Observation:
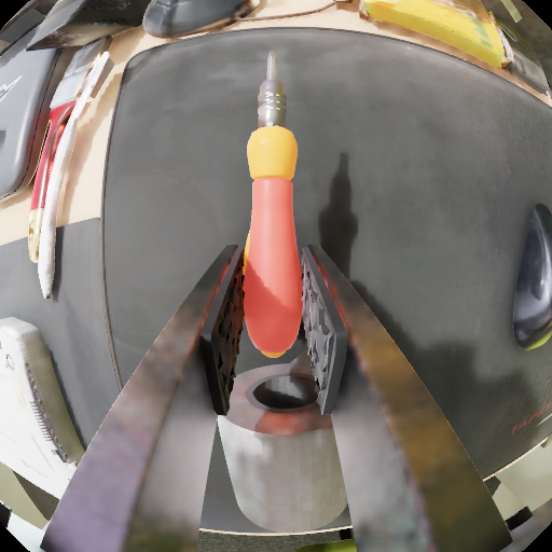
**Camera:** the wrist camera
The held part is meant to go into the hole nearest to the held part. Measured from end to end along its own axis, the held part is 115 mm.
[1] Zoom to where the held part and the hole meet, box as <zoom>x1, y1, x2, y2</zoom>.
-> <zoom>100, 110, 430, 440</zoom>
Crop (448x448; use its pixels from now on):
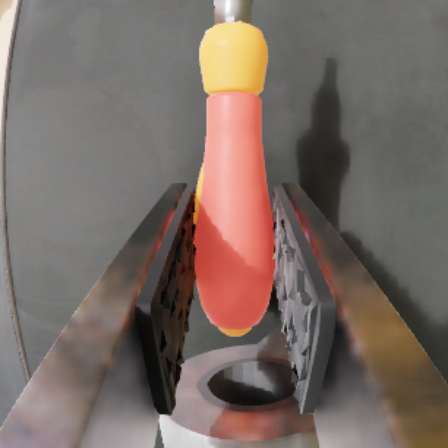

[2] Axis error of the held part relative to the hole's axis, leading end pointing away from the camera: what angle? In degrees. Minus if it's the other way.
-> 10

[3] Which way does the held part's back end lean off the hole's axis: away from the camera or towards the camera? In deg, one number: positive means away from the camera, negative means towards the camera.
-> -10

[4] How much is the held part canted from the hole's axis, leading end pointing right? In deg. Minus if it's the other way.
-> -3

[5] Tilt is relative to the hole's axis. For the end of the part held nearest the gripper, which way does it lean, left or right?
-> right

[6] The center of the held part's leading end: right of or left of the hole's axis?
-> Left

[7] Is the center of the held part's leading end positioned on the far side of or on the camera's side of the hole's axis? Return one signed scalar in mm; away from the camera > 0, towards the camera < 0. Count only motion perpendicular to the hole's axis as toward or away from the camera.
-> 11.7

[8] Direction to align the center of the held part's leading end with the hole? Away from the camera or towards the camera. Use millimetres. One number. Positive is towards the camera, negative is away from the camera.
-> 11.7

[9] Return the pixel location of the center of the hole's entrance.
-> (254, 381)

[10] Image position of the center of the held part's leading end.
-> (235, 332)

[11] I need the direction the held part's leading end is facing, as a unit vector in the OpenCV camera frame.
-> [0.00, 0.97, 0.23]

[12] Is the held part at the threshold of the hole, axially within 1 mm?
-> No

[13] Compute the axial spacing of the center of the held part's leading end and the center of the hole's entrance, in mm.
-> 9.6 mm

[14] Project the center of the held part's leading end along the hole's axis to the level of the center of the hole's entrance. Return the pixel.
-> (237, 363)

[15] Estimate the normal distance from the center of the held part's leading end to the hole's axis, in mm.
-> 12.4 mm
